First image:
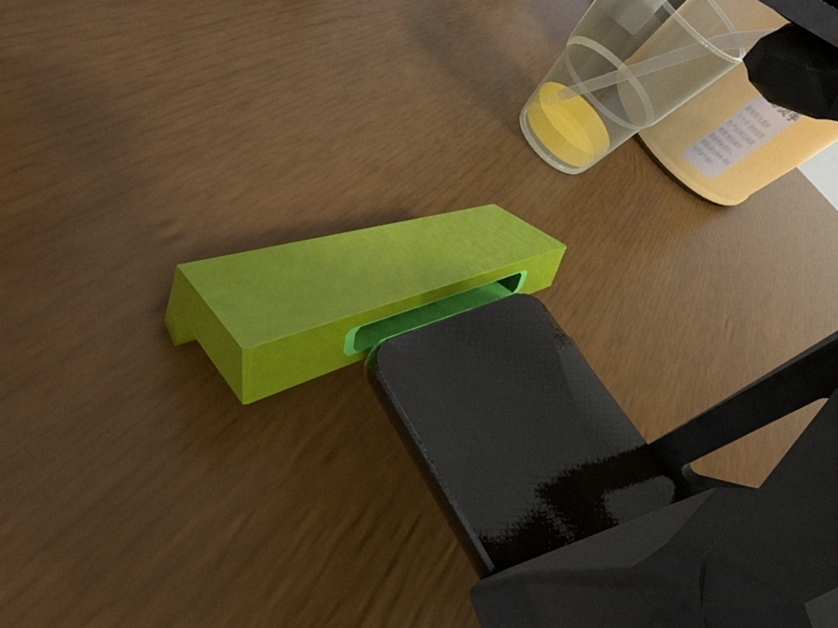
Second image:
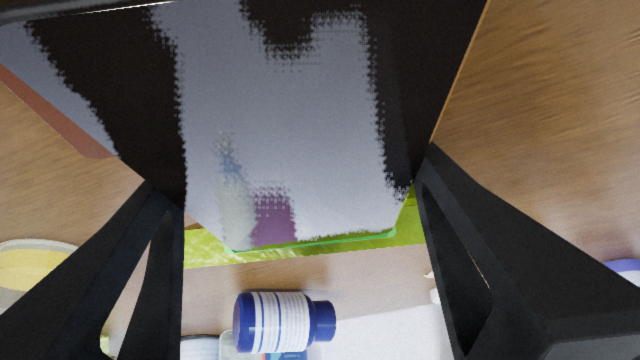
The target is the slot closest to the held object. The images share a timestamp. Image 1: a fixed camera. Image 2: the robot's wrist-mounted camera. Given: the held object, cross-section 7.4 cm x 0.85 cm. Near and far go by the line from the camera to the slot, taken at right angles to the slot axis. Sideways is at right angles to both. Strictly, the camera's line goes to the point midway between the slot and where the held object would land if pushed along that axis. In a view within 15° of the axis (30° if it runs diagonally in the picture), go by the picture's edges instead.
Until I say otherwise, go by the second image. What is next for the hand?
Tilt the held object's tail end 21° toward the bottom of the picture, pivoting on its leading end. Move the held object 1.9 mm to the left and 1.0 mm toward the bottom of the picture. Then guide it straight in.
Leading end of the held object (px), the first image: (452, 318)
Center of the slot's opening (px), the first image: (448, 307)
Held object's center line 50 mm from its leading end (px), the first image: (545, 457)
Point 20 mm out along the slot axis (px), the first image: (492, 342)
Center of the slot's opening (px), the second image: (308, 235)
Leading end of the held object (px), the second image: (312, 234)
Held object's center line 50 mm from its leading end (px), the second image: (301, 202)
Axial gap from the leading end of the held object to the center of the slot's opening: 4.3 mm
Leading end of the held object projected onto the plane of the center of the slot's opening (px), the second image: (312, 233)
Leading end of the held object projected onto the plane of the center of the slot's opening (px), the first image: (443, 310)
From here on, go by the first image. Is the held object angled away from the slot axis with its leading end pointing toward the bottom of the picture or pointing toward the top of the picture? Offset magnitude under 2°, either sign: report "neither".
Up
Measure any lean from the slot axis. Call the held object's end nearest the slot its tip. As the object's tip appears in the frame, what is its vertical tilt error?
Tip tilted up
